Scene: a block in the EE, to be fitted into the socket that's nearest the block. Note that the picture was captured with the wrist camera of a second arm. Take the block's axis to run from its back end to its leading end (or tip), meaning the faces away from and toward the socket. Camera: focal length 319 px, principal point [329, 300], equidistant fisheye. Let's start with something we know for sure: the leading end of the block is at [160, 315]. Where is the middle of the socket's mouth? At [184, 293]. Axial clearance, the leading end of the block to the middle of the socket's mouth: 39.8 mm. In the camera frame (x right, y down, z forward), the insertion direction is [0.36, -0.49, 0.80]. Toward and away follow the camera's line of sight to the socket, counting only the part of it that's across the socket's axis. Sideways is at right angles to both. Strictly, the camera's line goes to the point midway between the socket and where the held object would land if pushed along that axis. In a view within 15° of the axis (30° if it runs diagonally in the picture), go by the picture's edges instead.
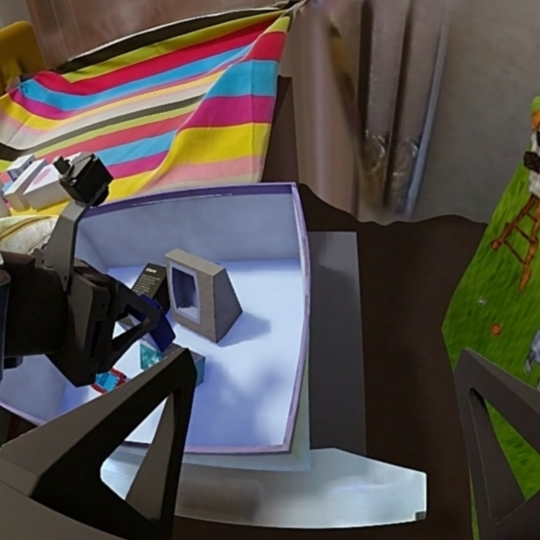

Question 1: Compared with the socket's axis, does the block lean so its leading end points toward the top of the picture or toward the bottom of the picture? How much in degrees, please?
8° up
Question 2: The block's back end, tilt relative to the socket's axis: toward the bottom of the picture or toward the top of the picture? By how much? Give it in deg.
8° down
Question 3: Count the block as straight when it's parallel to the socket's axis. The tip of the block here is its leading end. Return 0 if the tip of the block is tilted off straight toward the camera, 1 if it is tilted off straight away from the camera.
0
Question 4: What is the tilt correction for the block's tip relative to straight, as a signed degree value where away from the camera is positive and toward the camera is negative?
+14°
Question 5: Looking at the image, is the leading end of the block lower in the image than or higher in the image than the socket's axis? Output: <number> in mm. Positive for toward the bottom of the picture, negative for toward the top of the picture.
3.0
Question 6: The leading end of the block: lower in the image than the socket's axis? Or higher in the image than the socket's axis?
lower
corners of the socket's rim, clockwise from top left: [170, 266], [195, 277], [198, 320], [175, 308]
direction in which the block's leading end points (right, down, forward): [0.46, -0.66, 0.60]
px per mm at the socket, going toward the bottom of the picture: 1.0
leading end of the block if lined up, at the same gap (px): [157, 313]
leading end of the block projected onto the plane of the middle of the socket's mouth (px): [186, 295]
